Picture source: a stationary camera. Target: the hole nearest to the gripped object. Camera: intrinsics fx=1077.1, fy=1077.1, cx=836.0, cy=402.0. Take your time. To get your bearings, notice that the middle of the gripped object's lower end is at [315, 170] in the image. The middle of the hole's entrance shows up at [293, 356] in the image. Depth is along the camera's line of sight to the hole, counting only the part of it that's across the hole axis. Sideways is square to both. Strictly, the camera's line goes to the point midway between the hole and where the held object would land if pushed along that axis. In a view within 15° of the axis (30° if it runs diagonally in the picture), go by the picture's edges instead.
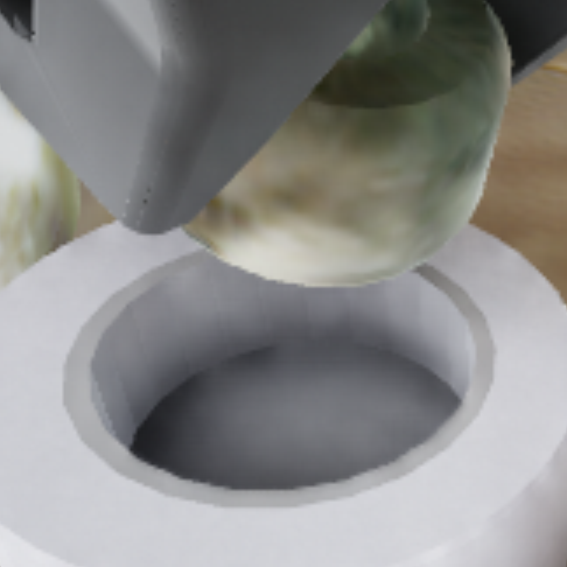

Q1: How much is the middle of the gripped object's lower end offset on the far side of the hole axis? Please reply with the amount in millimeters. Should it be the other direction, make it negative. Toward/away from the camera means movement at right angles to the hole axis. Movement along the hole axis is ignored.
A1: 13.1

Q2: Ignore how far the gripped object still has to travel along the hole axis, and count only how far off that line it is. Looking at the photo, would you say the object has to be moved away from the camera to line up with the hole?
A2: No

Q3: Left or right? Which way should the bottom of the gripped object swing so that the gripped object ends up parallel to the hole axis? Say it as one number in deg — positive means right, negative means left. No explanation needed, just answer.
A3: 8

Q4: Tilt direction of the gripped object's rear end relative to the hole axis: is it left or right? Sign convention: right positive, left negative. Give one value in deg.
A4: 8

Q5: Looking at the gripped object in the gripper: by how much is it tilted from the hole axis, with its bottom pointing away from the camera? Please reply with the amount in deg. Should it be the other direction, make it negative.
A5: 14
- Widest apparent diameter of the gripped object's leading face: 338 px
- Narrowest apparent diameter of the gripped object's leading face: 226 px
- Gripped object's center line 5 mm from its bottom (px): [319, 124]
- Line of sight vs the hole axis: 46°
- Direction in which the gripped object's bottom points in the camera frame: [-0.43, 0.51, 0.75]
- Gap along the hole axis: 6.7 mm
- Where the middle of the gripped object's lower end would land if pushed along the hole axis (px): [324, 239]
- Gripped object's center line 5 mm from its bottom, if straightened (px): [307, 113]
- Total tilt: 16°
